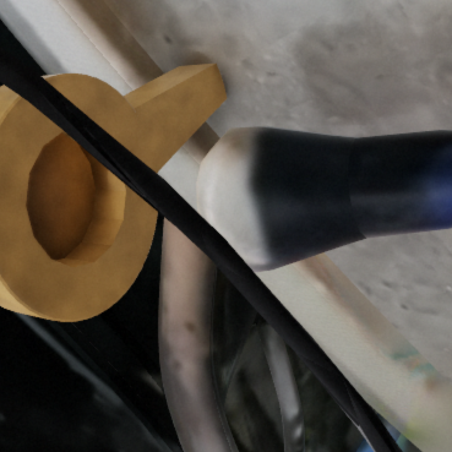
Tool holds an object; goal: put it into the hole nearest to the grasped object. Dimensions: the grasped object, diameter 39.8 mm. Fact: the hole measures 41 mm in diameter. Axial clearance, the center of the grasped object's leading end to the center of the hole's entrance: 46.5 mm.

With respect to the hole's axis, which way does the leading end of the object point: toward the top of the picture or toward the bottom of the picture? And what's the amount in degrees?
7 degrees down
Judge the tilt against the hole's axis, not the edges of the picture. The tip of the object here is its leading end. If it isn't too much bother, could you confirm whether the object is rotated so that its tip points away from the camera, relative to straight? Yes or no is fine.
No
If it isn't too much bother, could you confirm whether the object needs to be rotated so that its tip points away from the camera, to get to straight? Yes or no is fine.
Yes
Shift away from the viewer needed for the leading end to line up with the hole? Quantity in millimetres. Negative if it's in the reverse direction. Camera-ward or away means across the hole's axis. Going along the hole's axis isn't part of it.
-11.8
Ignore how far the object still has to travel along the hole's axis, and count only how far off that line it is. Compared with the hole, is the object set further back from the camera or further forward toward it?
Further back
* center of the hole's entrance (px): [78, 198]
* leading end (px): [221, 201]
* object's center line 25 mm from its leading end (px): [305, 193]
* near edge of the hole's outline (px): [25, 195]
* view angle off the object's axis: 63 degrees
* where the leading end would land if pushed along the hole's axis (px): [106, 196]
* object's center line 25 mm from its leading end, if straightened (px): [297, 205]
